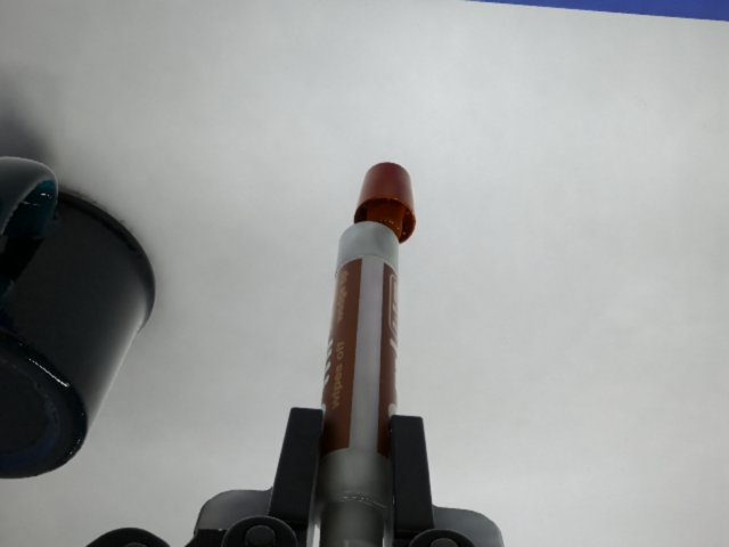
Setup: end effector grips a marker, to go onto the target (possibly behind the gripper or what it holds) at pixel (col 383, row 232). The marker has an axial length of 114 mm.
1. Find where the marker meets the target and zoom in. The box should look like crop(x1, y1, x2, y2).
crop(290, 170, 440, 320)
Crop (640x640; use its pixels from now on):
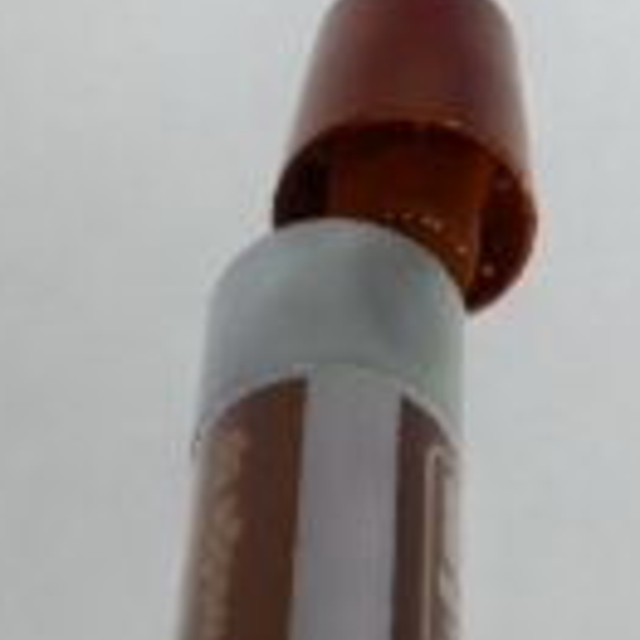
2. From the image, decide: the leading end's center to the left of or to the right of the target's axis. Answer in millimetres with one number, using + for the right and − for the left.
-4.0
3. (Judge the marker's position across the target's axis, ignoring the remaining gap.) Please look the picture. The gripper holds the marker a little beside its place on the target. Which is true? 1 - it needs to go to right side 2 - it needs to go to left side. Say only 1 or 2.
1
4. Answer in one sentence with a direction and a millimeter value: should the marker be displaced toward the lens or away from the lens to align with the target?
It should be displaced 3.3 mm toward the lens.
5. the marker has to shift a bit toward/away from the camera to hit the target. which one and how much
toward, 3.3 mm
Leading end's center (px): (336, 324)
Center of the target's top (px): (400, 267)
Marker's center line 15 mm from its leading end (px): (328, 461)
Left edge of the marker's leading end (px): (206, 316)
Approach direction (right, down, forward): [0.05, -0.60, 0.80]
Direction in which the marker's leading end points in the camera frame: [0.04, -0.61, 0.79]
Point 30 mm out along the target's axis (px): (384, 545)
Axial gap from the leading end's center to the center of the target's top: 2.5 mm
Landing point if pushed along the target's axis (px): (338, 303)
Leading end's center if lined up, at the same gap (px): (399, 288)
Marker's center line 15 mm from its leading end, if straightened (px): (325, 459)
